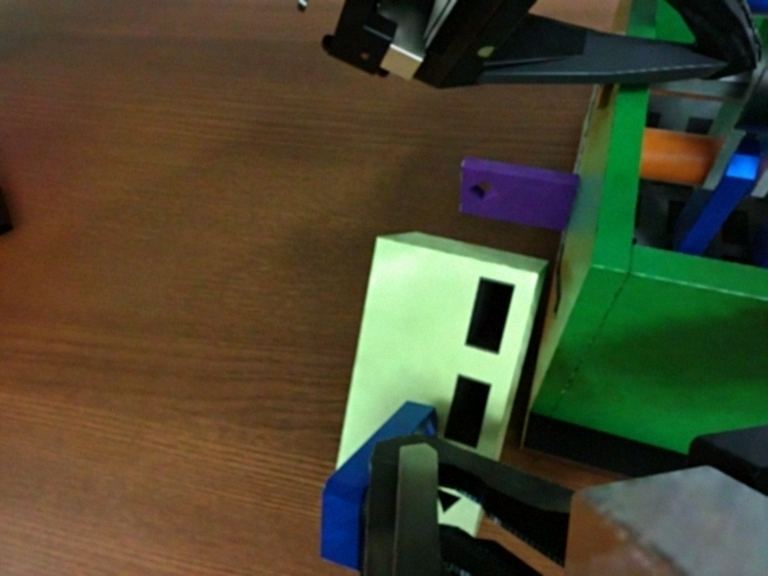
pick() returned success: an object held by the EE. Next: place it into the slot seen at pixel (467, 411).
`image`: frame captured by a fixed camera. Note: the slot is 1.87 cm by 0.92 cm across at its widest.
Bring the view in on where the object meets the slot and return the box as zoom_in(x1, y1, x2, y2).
zoom_in(280, 270, 540, 530)
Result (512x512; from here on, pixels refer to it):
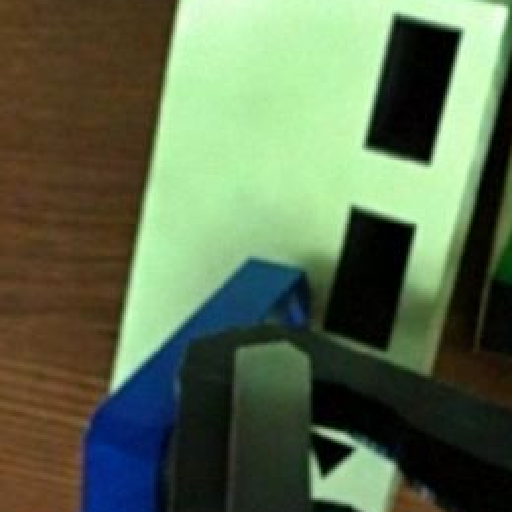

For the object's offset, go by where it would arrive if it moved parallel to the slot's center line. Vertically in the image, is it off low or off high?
Low

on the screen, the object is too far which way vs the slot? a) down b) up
a

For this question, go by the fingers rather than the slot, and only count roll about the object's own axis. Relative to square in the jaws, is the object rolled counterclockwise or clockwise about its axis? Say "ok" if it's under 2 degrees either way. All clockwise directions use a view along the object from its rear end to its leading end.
ok

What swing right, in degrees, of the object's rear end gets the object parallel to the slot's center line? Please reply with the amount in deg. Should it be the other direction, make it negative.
1.4

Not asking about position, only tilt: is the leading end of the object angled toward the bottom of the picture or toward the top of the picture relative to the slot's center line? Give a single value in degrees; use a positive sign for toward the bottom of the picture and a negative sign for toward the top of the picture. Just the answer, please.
-0.4

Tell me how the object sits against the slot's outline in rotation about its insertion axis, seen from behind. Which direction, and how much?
Counterclockwise, 7.6 degrees
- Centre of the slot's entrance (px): [368, 278]
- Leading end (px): [282, 310]
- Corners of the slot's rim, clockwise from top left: [351, 209], [414, 228], [385, 347], [325, 326]
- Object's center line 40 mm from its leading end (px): [166, 454]
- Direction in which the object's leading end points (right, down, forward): [0.38, -0.14, 0.91]
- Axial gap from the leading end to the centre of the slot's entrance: 5.5 mm
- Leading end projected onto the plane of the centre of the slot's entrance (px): [293, 296]
